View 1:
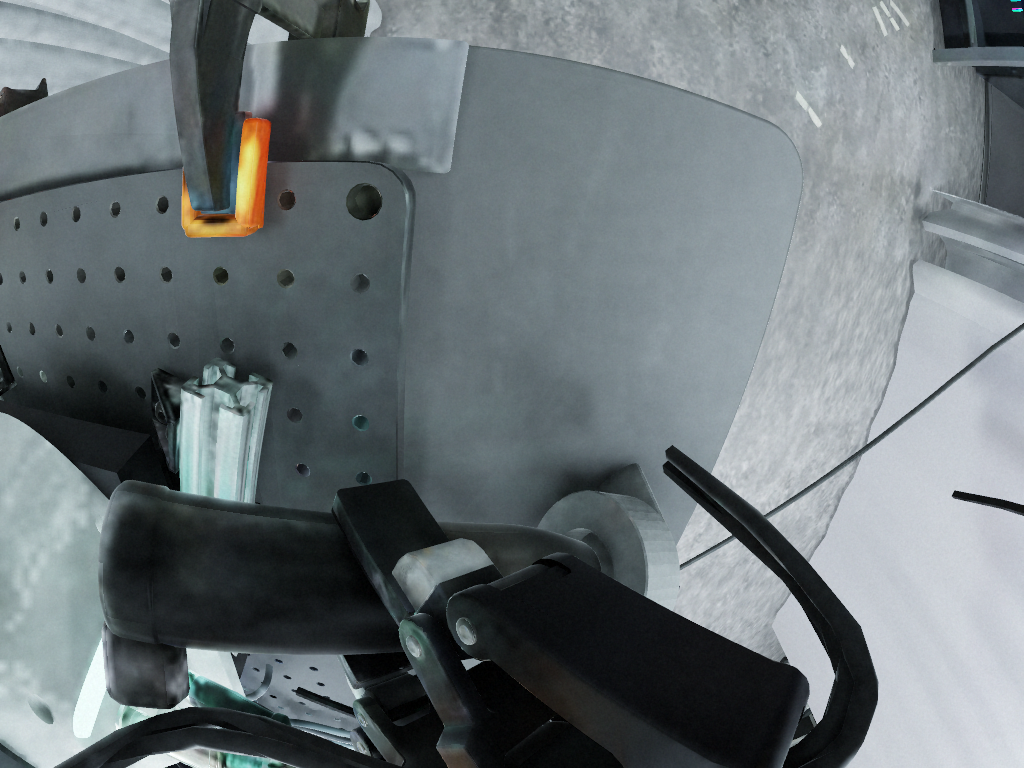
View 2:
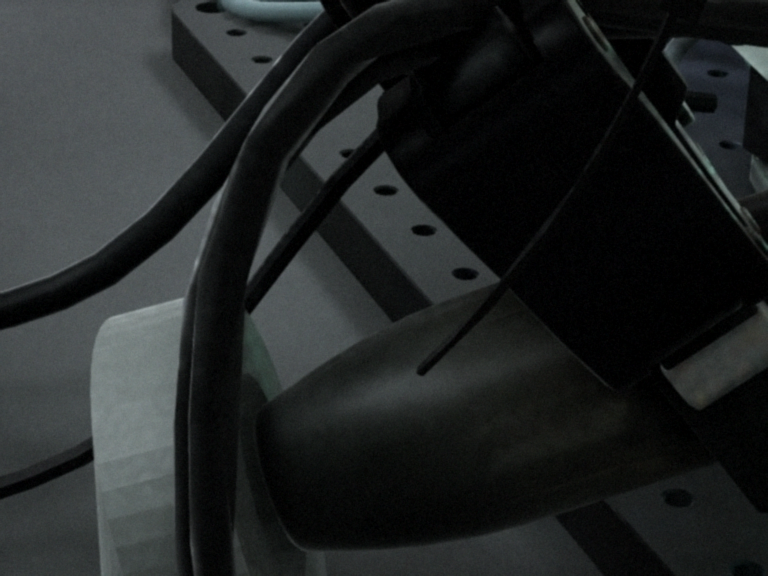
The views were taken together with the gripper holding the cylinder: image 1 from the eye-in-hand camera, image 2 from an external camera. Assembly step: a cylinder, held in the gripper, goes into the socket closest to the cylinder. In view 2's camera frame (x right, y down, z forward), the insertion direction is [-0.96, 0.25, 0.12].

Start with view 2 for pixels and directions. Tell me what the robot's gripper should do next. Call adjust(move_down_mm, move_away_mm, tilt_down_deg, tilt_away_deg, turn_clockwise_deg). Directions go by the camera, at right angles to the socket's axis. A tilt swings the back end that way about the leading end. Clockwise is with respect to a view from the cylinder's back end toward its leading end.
adjust(-0.5, 2.6, 4, 0, 0)
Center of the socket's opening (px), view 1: x=577, y=575
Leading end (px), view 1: x=580, y=573
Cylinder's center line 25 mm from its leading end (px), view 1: x=527, y=579
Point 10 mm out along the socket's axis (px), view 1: x=557, y=576
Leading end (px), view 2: x=277, y=481
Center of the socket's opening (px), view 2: x=272, y=479
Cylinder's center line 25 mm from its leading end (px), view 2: x=418, y=434
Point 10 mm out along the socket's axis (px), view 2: x=329, y=465
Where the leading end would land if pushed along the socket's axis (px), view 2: x=270, y=483
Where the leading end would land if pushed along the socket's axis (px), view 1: x=582, y=573

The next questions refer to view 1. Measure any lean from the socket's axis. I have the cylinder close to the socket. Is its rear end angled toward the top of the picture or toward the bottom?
Bottom

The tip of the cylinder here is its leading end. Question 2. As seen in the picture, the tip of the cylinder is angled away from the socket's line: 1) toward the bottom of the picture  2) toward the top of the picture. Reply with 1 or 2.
2
